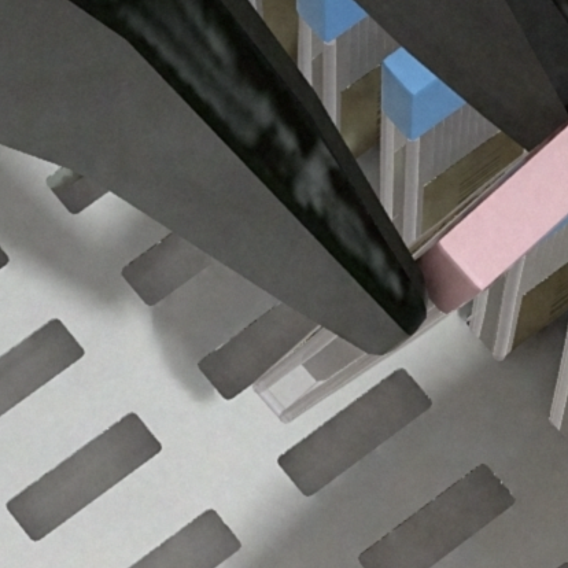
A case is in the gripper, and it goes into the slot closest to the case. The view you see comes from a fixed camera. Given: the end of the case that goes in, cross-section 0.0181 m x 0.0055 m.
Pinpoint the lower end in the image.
[333, 347]

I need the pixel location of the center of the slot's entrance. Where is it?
[354, 431]

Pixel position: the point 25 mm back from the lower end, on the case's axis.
[392, 303]

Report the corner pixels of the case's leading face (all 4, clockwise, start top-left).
[248, 387], [381, 268], [417, 309], [284, 428]

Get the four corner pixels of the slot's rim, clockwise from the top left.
[273, 459], [401, 364], [436, 404], [306, 500]

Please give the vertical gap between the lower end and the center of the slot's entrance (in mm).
31 mm

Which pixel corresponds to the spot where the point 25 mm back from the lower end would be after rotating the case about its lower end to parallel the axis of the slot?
[333, 247]

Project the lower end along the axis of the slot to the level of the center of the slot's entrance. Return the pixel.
[332, 452]

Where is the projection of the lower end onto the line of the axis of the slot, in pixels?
[357, 325]

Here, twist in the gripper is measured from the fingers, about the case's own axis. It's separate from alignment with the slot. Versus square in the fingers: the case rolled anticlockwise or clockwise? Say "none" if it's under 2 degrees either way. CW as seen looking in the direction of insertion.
clockwise

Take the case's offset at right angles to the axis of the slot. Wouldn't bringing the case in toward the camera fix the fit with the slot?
No

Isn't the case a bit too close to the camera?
Yes

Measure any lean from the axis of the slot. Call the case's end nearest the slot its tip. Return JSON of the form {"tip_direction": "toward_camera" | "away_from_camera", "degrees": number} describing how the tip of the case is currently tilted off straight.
{"tip_direction": "away_from_camera", "degrees": 12}

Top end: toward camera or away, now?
toward

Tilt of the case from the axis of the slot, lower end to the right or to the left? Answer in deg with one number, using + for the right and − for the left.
-12

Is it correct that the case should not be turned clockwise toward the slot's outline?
No
